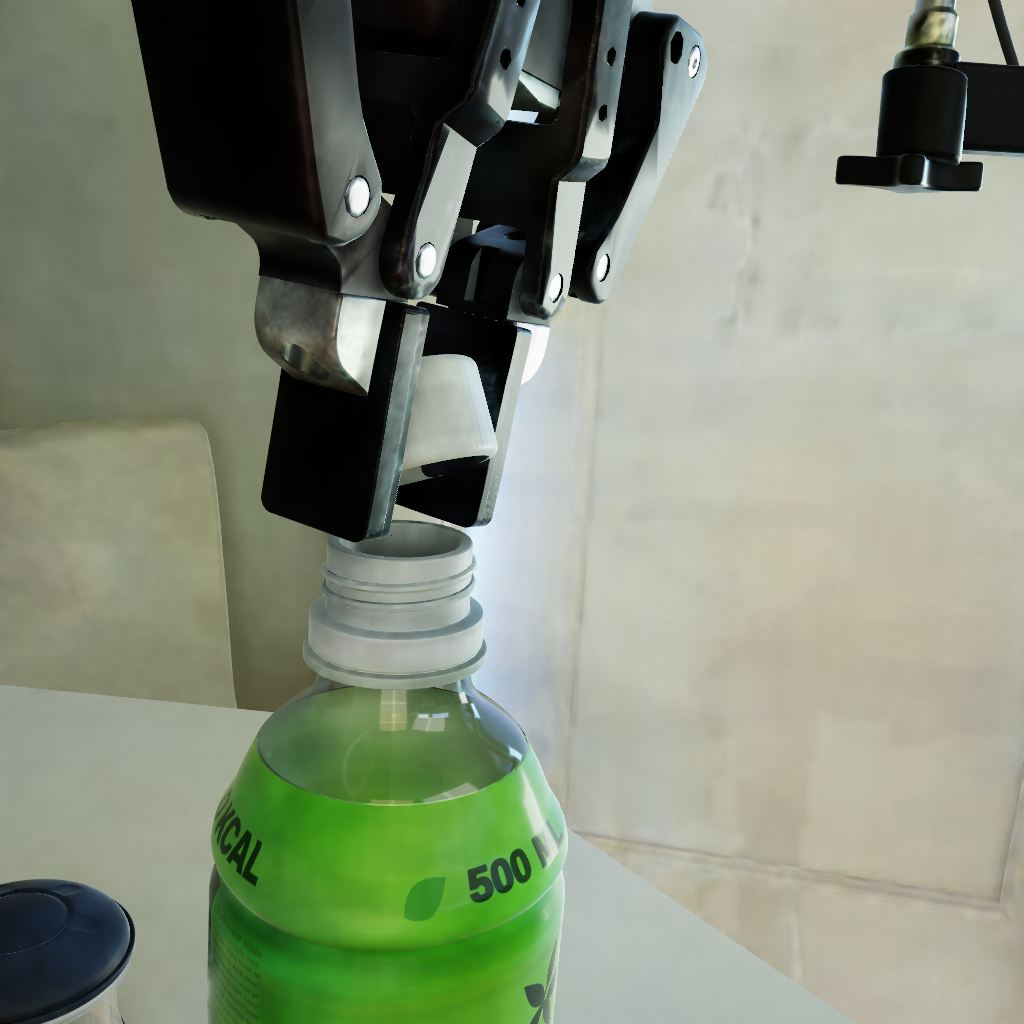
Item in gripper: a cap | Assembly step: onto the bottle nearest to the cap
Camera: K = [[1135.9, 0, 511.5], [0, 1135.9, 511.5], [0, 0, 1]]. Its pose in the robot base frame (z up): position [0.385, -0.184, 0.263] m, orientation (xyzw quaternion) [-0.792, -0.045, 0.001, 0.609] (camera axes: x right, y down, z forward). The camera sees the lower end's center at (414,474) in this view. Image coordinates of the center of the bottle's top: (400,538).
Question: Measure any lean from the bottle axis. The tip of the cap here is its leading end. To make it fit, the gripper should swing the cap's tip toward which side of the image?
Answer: Left
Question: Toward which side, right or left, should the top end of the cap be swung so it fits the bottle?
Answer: right
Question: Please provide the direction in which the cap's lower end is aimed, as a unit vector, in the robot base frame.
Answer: [0.31, -0.27, -0.91]
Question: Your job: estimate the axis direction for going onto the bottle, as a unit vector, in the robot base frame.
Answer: [0.00, 0.00, -1.00]
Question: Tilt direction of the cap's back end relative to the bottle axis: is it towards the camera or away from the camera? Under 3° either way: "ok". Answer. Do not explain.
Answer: away
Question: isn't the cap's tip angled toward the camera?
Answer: yes
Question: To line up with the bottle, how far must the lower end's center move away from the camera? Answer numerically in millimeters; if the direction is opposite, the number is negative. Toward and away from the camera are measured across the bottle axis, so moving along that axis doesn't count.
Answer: 0.3
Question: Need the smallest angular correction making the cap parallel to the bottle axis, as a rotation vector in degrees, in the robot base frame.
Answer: [16, 18, 0]
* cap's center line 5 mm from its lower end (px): (407,446)
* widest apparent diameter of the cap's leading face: 175 px
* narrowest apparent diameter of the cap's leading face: 17 px
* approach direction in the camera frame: [-0.05, 0.96, 0.26]
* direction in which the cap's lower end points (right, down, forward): [0.24, 0.97, -0.04]
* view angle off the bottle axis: 73°
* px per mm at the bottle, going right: 5.8
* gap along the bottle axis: 11.5 mm
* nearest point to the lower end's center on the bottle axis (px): (402,474)
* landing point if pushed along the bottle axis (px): (412,539)
